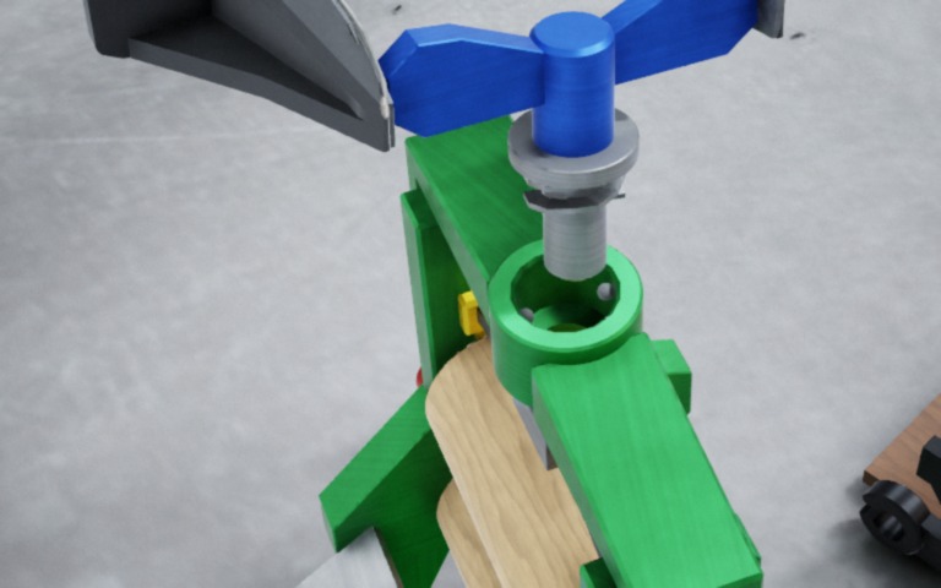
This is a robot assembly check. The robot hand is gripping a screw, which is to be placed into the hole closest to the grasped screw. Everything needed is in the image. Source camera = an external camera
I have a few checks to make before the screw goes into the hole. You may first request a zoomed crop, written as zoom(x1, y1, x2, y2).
zoom(380, 40, 760, 420)
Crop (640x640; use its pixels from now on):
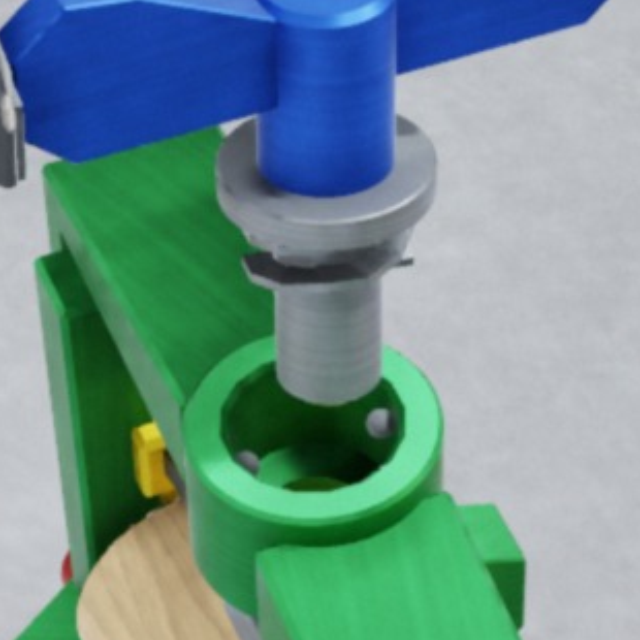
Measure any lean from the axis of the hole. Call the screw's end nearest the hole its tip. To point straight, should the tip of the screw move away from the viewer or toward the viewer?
away
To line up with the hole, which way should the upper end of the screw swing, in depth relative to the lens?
Toward the lens
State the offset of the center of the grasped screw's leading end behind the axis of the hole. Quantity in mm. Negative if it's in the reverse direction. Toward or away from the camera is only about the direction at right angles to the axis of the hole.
1.8
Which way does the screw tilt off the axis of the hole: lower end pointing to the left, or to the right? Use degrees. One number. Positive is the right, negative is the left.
-1
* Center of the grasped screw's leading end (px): [329, 381]
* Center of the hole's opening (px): [313, 422]
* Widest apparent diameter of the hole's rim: 175 px
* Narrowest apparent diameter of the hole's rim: 131 px
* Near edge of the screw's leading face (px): [330, 414]
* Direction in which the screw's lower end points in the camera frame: [0.04, 0.79, 0.62]
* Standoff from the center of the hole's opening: 4.9 mm
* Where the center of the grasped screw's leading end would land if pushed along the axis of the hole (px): [330, 410]
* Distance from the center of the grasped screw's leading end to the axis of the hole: 2.7 mm
